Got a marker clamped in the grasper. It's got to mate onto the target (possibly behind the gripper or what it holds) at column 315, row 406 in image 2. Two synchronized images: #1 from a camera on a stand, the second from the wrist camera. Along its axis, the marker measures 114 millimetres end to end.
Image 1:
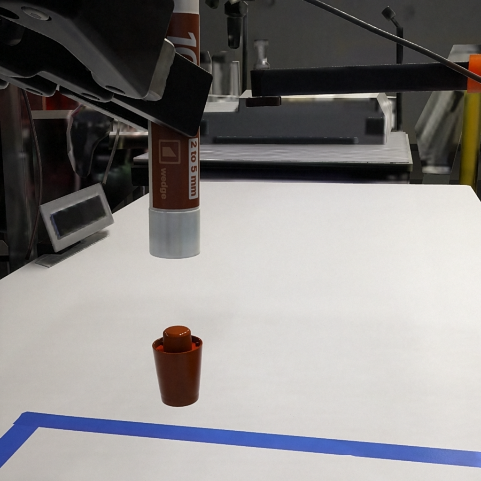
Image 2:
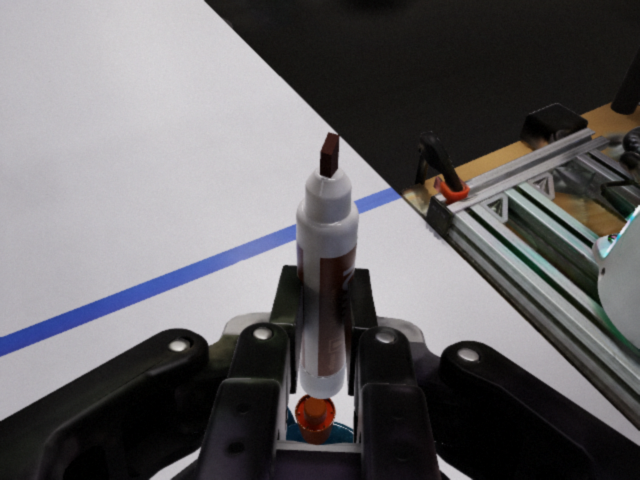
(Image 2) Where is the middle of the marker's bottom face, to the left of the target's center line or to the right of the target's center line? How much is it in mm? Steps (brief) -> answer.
Leading end at (321, 378), target at (315, 406)
Gap along the axis ≈ 30.7 mm
Pushed straight on, it lands at (321, 410)
Its miss has a component of 6.8 px to the right
Scale that way ≈ 2.22 px/mm
Offset = 6.8 / 2.22 = 3.1 mm
Answer: 3.1 mm right
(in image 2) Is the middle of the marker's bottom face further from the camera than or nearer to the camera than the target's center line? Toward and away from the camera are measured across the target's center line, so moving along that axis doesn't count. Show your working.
Image 2: leading end at (321, 378), target at (315, 406)
Image 1: leading end at (174, 252), target at (176, 329)
Let g be the gap along the axis, d the offset away from image 2's camera, and s the offset to the right in image 2
s ≈ 3.1 mm
In image 2 it looks 10.6 mm out along the axis: 0.41 g + 0.91 d - 0.01 s = 10.6
In image 1 it looks 27.3 mm out along the axis: 0.93 g + 0.25 d - 0.26 s = 27.3
Solving: g = 30.8 mm, d = -2.2 mm
Answer: Nearer
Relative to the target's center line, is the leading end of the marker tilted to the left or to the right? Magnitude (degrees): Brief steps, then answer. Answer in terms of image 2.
Leading end at (321, 378)
50 mm back along its center line: (324, 302)
If it were straight, that would be at (321, 306)
The difference has a component of 2.8 px to the right
At about 3.03 px/mm, that's 2.8 / 3.03 = 0.9 mm
Its back end leans asin(0.9 / 50) = 1° that way, so its leading end points to the left
Answer: 1° left
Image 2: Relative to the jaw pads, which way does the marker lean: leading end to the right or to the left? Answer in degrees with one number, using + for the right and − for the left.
0
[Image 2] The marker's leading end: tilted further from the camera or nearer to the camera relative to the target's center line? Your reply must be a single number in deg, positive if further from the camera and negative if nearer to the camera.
-2
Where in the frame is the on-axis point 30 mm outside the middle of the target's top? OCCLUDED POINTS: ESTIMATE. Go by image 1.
(173, 251)
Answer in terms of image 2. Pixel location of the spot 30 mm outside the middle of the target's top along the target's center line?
(314, 374)
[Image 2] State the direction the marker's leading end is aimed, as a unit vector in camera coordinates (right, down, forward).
[-0.01, 0.70, 0.71]
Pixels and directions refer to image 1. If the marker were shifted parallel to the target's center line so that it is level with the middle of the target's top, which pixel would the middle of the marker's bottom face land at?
(178, 333)
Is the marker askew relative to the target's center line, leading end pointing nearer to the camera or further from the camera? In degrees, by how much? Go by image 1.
0°
